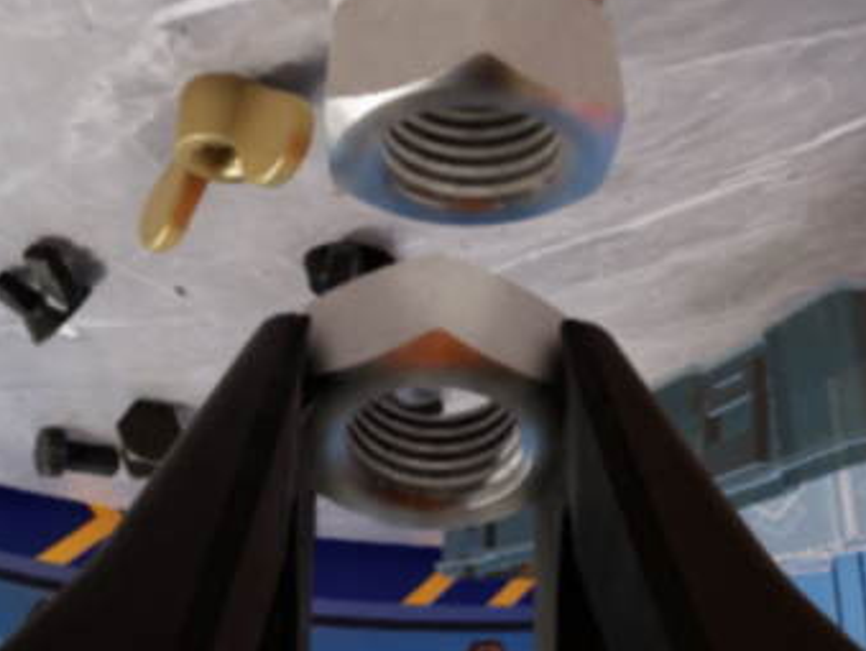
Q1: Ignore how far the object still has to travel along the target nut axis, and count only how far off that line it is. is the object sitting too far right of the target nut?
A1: no
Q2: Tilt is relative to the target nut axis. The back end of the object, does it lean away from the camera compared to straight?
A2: No
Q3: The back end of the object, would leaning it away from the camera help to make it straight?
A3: Yes
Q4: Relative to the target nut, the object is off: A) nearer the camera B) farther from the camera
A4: B
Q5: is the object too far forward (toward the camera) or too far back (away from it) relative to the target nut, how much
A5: too far back, 16.8 mm
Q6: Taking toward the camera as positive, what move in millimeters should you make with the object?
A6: 16.8 mm
